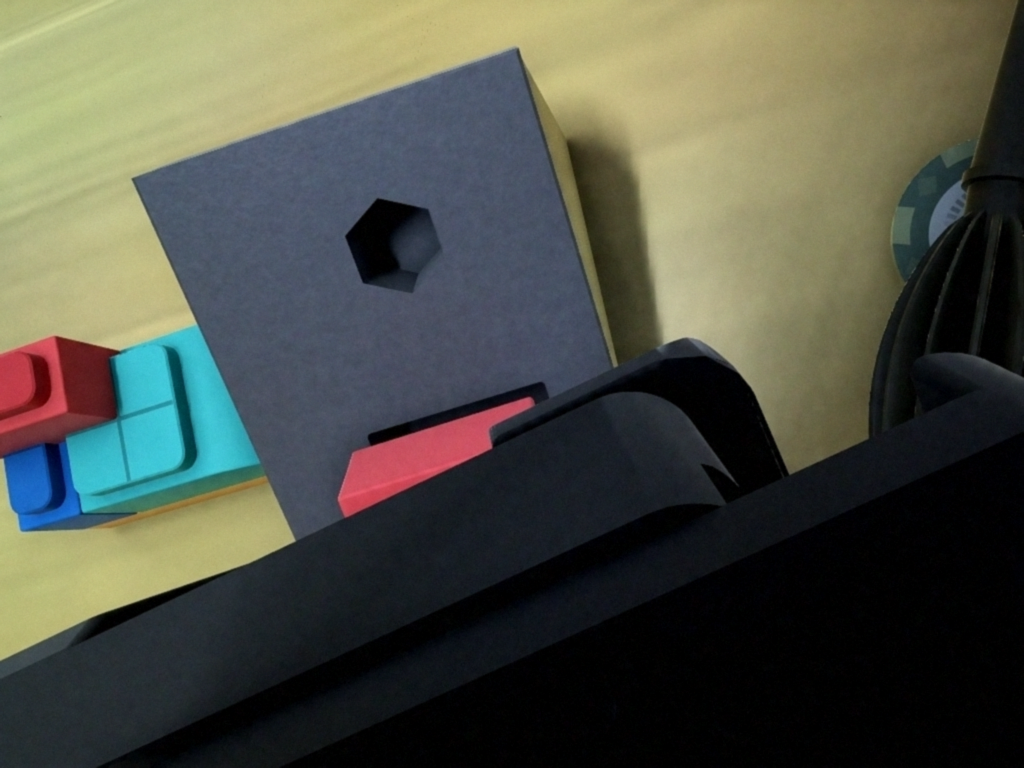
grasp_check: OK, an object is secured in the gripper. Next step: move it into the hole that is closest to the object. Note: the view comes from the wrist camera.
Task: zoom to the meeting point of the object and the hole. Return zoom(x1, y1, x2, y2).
zoom(290, 220, 690, 620)
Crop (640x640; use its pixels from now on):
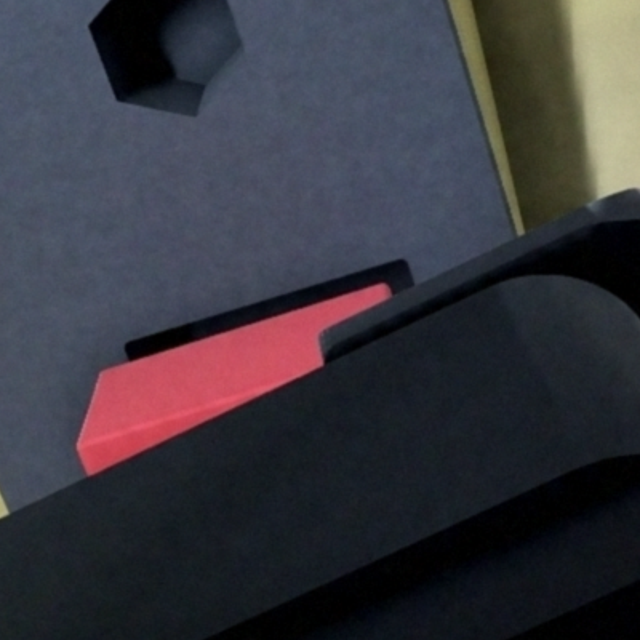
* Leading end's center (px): (265, 393)
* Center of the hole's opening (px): (286, 366)
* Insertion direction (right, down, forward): [-0.02, -0.34, 0.94]
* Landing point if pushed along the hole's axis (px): (268, 363)

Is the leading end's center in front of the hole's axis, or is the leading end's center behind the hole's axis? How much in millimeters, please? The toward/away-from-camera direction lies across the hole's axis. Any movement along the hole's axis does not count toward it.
In front, 0.2 mm

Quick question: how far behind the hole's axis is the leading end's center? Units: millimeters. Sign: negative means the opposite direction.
-0.2

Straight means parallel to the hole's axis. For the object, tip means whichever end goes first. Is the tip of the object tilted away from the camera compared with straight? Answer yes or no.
yes

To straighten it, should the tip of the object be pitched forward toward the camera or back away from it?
The tip should be pitched forward toward the camera.

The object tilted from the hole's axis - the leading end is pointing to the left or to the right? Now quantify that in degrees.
Left, 1°
